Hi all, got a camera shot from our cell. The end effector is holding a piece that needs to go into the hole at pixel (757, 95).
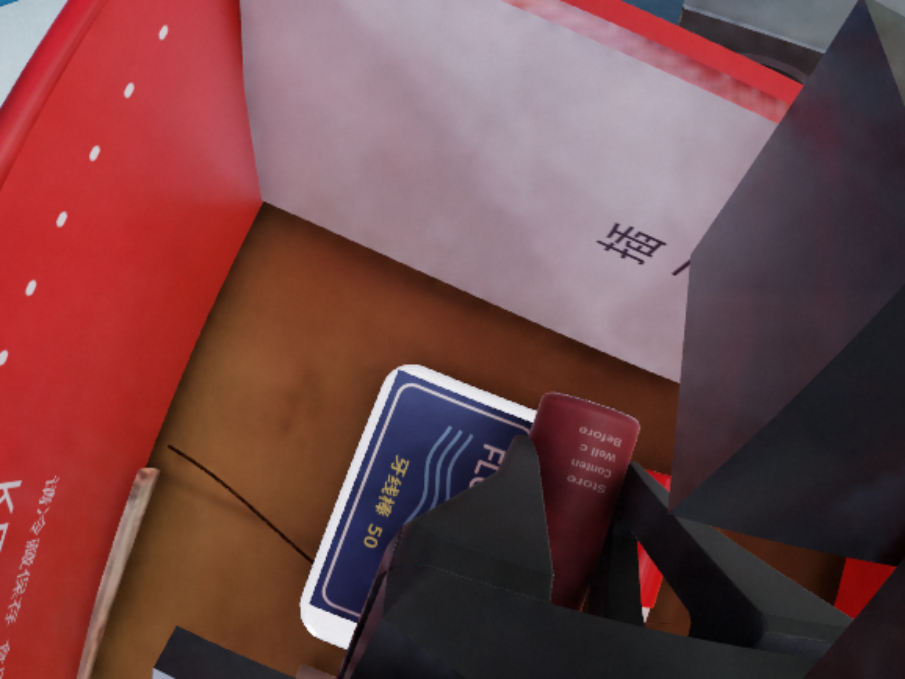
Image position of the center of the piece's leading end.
(593, 406)
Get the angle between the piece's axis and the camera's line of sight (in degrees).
85
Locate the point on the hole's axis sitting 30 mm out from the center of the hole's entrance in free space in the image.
(726, 211)
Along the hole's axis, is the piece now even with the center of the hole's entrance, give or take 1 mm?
no
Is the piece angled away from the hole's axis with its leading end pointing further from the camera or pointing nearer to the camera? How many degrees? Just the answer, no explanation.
1° nearer
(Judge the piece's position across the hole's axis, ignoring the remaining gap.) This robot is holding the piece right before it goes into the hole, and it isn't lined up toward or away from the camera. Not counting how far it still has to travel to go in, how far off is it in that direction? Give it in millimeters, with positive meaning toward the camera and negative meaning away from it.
-18 mm
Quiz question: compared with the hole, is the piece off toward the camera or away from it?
Away from it
